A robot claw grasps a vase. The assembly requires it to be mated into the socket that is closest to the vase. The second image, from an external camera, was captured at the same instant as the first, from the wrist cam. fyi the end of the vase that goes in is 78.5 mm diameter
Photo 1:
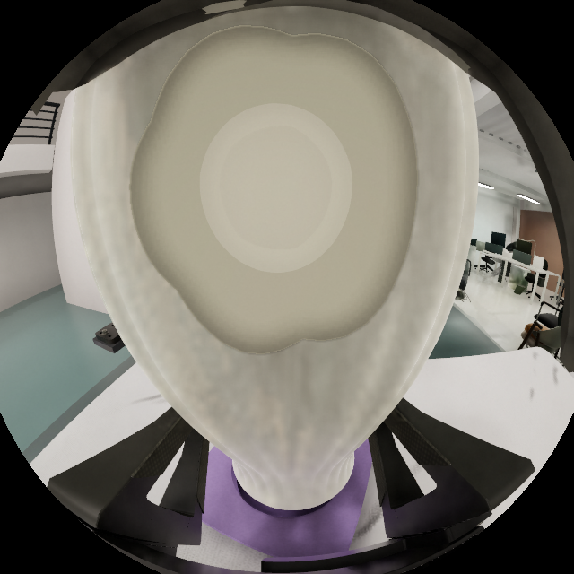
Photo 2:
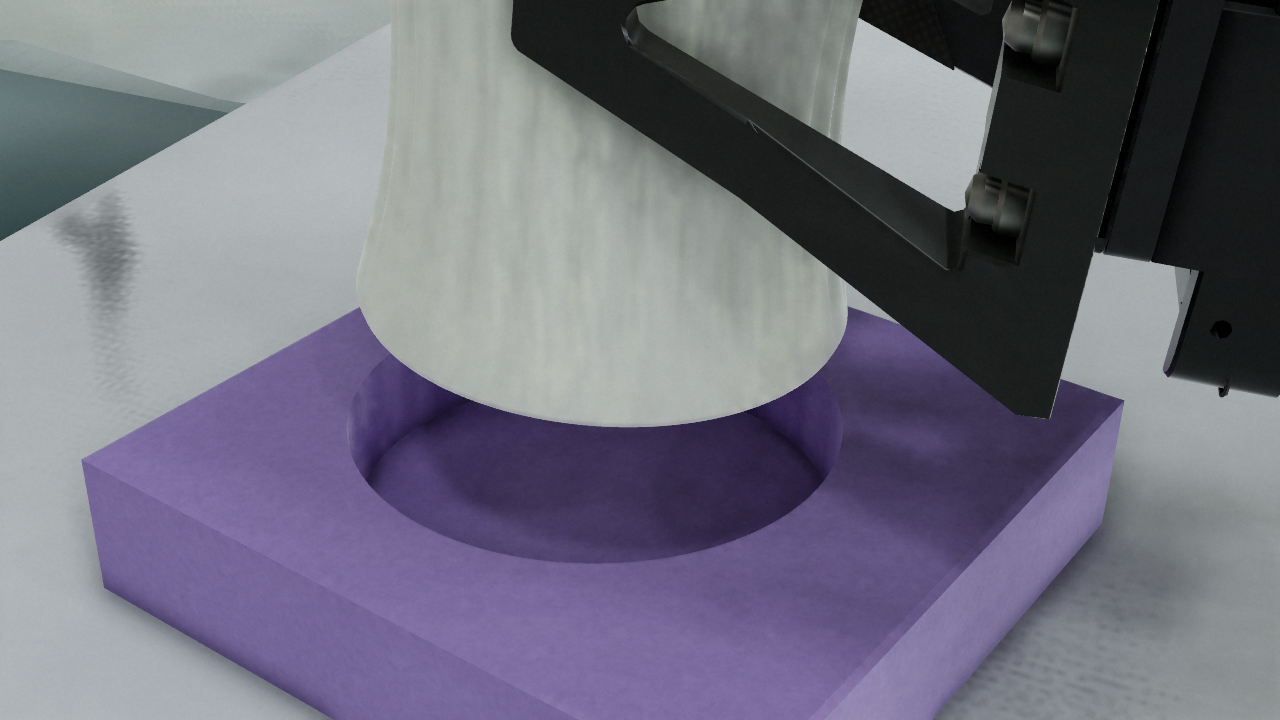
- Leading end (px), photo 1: (293, 455)
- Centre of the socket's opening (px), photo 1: (287, 466)
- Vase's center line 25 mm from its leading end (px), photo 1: (291, 439)
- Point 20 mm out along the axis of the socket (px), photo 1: (286, 455)
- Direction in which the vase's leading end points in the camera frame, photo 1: [0.05, 0.92, 0.39]
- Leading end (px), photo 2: (602, 293)
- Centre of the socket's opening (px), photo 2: (595, 413)
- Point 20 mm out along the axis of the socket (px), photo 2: (595, 307)
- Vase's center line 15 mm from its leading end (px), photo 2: (609, 210)
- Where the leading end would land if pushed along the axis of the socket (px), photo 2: (602, 399)
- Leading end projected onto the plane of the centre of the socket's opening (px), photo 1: (293, 466)
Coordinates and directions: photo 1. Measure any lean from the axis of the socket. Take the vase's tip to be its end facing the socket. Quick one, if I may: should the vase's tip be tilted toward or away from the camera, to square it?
Toward
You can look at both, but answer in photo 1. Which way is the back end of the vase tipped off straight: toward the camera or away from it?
The back end is tipped toward the camera.
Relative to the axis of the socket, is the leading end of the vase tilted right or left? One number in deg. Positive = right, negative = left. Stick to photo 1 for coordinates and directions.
+1
